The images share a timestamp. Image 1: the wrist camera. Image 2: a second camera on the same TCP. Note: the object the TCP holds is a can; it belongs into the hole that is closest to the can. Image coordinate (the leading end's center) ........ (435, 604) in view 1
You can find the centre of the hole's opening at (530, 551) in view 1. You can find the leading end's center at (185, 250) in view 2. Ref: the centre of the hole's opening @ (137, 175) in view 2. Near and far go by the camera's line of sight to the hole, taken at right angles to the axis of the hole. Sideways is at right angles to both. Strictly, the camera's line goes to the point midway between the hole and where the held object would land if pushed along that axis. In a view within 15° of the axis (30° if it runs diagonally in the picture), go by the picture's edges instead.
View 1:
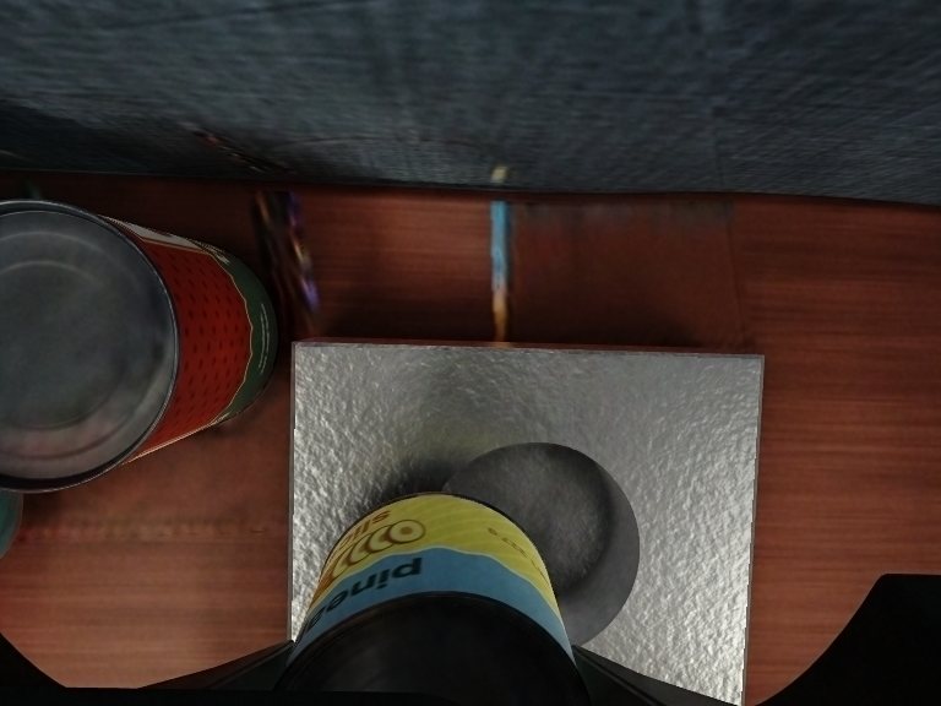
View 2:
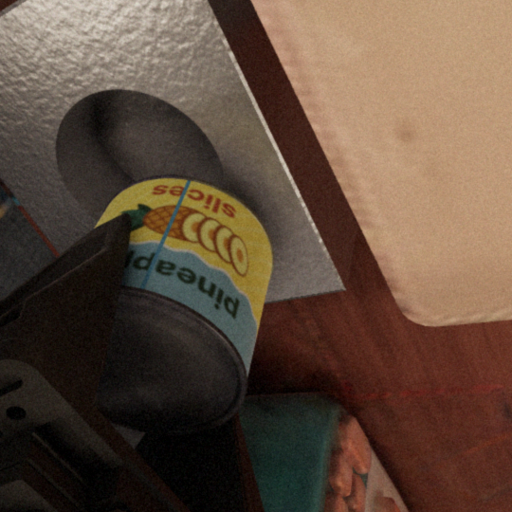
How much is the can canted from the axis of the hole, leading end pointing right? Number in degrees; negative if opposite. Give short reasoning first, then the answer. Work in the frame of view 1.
Leading end at (435, 604)
30 mm back along its center line: (431, 675)
If it were straight, that would be at (434, 665)
The difference has a component of 4.8 px left
At about 4.45 px/mm, that's 4.8 / 4.45 = 1.1 mm
Its back end leans asin(1.1 / 30) = 2° that way, so its leading end points right
So: 2
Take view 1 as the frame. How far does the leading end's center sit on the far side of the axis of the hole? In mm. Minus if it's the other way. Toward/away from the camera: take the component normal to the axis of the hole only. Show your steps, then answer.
View 1: leading end at (435, 604), hole at (530, 551)
View 2: leading end at (185, 250), hole at (137, 175)
Let g be the gap along the axis, d the offset away from view 1's camera, and s the offset to the right in view 1
s ≈ -29.2 mm
In view 1 it looks 3.8 mm out along the axis: 0.38 g + 0.91 d + 0.18 s = 3.8
In view 2 it looks 12.4 mm out along the axis: 0.65 g - 0.72 d - 0.23 s = 12.4
Solving: g = 13.5 mm, d = 4.3 mm
So: 4.3
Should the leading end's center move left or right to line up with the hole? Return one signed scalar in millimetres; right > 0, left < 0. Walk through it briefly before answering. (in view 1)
Leading end at (435, 604), hole at (530, 551)
Gap along the axis ≈ 13.6 mm
Pushed straight in, it lands at (435, 583)
Its miss has a component of 98.9 px left
Scale that way ≈ 3.39 px/mm
Offset = 98.9 / 3.39 = 29.2 mm
So: 29.2
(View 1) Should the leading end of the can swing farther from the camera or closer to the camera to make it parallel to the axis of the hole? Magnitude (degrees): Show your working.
If it were straight, the can would be seen about 25° from end-on
It's seen about 29° from end-on
Its back end leans 29 - 25 = 4° farther from the camera, so its leading end points closer to the camera
So: 4° farther
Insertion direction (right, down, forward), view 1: [-0.05, -0.06, 1.00]
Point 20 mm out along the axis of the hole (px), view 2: (116, 206)
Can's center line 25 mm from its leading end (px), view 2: (166, 298)
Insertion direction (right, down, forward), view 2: [0.30, -0.65, 0.70]
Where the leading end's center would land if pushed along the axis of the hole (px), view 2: (196, 227)
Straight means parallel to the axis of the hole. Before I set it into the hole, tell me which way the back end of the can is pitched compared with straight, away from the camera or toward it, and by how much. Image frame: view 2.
Toward the camera by 3°
